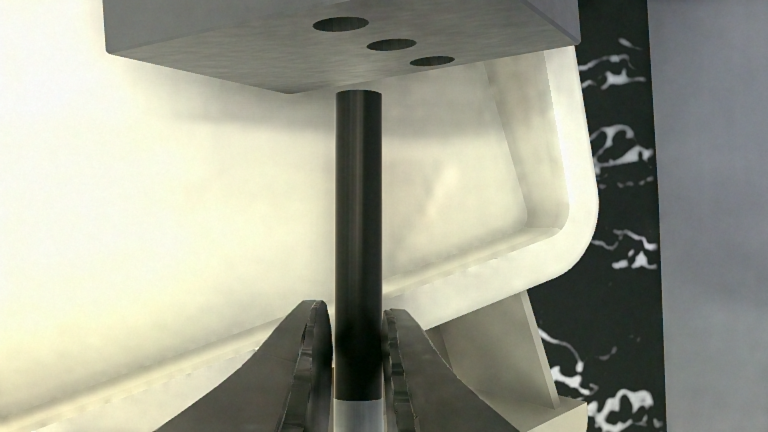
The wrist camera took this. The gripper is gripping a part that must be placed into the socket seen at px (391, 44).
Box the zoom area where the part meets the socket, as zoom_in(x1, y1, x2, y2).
zoom_in(220, 10, 510, 300)
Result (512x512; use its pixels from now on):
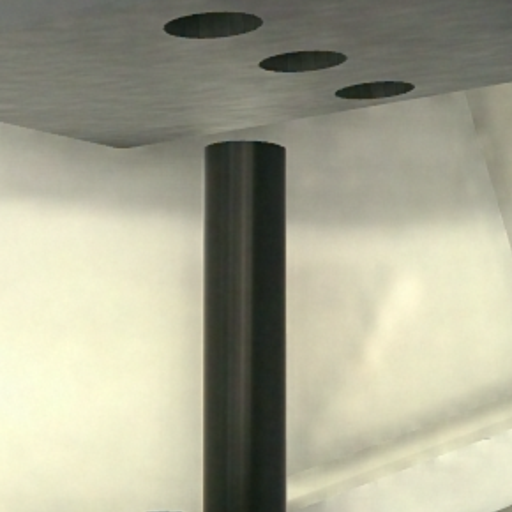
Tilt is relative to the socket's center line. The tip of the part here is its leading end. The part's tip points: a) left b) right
b
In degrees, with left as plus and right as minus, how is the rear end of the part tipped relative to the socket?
+4°
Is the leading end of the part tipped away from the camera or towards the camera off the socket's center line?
away
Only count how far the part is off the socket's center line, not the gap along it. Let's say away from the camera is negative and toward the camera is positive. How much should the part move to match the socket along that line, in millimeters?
-1.8 mm
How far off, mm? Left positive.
7.0 mm
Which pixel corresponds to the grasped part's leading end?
(244,149)
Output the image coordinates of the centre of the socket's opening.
(302,61)
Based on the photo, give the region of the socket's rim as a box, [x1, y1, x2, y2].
[258, 50, 347, 72]
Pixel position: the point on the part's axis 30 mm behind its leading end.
(244,428)
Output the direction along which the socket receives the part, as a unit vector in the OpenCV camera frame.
[-0.08, -1.00, 0.03]
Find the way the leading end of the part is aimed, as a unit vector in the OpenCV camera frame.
[0.00, -1.00, 0.07]
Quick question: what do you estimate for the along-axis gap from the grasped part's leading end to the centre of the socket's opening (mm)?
9.5 mm
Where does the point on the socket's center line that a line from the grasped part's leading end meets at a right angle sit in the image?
(309,147)
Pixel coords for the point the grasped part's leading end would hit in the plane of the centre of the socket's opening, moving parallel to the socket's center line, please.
(238,62)
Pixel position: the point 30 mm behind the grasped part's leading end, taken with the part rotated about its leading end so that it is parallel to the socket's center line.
(265,427)
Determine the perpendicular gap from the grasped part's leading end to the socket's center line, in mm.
7.3 mm
